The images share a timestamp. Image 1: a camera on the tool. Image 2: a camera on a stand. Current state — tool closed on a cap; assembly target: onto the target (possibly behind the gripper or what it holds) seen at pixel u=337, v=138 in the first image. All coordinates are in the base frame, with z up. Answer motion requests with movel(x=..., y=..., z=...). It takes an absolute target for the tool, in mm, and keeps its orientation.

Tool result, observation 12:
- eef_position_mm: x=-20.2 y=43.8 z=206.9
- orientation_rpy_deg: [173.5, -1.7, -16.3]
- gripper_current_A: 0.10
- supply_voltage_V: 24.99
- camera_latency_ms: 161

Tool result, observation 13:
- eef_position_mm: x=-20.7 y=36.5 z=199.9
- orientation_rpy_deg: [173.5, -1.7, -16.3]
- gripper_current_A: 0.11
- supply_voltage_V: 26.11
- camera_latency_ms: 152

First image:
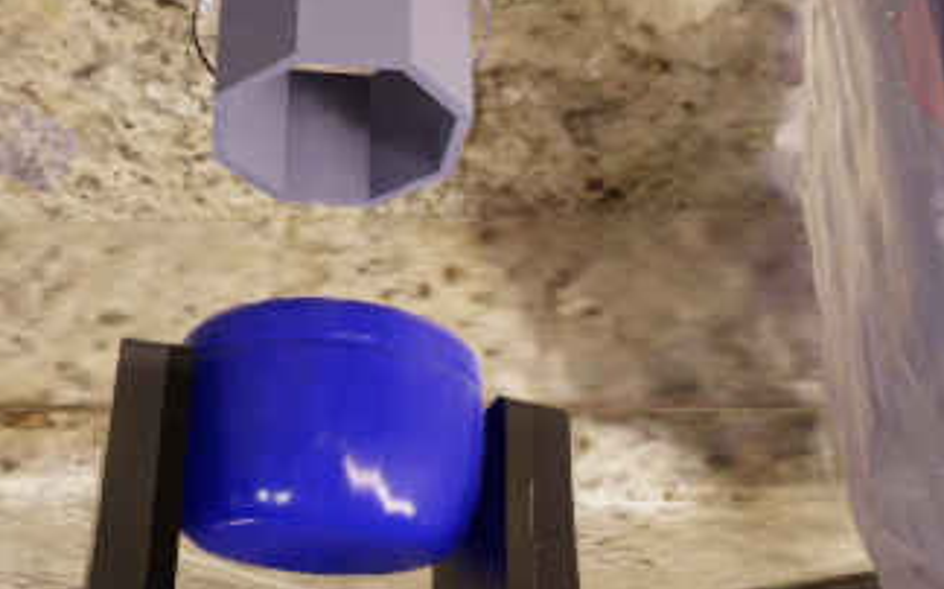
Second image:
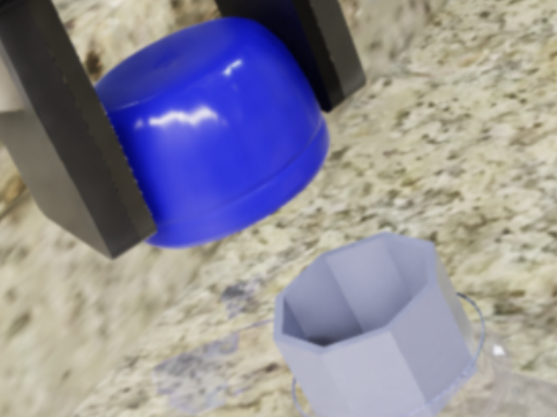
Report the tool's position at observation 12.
x=-20.2 y=43.8 z=206.9
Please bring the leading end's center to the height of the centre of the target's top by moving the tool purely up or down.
movel(x=-20.7, y=36.5, z=183.3)
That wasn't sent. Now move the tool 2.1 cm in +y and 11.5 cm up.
movel(x=-20.7, y=57.5, z=314.9)
